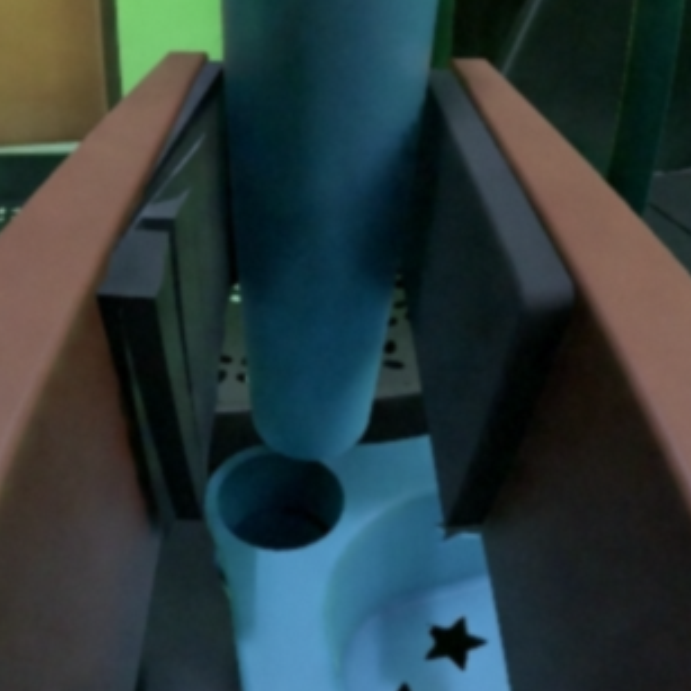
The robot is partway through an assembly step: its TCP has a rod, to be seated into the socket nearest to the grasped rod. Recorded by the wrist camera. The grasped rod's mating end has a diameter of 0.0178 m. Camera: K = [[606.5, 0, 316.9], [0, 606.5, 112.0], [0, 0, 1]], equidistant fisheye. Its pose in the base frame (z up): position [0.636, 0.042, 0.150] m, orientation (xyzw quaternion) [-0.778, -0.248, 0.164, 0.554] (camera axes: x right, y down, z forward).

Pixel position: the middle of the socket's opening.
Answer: x=279, y=497
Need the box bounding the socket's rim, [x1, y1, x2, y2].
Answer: [216, 450, 343, 549]
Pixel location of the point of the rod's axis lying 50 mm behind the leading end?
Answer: x=323, y=127
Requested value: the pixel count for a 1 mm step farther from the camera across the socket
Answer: 5.1
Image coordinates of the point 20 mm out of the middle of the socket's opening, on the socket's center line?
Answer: x=277, y=414
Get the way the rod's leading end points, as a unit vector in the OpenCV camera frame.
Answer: [-0.03, 0.88, 0.46]
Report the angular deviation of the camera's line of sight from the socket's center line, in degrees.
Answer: 34 degrees
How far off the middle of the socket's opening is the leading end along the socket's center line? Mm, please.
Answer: 10.6 mm
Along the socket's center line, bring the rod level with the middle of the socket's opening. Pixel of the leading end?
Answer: x=309, y=456
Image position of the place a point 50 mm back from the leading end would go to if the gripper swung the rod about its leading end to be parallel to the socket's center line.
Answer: x=316, y=99
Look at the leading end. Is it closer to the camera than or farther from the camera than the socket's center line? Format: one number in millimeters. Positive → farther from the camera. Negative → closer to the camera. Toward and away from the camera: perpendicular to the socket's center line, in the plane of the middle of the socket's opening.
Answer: +8.4
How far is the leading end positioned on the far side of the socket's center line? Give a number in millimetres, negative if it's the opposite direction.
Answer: +8.4
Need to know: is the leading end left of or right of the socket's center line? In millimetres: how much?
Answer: right, 4.6 mm
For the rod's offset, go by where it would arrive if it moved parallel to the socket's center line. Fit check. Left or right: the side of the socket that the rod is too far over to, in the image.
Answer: Right
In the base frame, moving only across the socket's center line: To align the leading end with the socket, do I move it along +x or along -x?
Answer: +x
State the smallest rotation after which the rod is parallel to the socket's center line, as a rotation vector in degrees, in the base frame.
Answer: [-6, -5, 0]
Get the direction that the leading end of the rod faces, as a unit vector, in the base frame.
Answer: [-0.09, 0.11, -0.99]
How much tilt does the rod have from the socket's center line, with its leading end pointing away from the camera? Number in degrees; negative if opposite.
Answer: +8
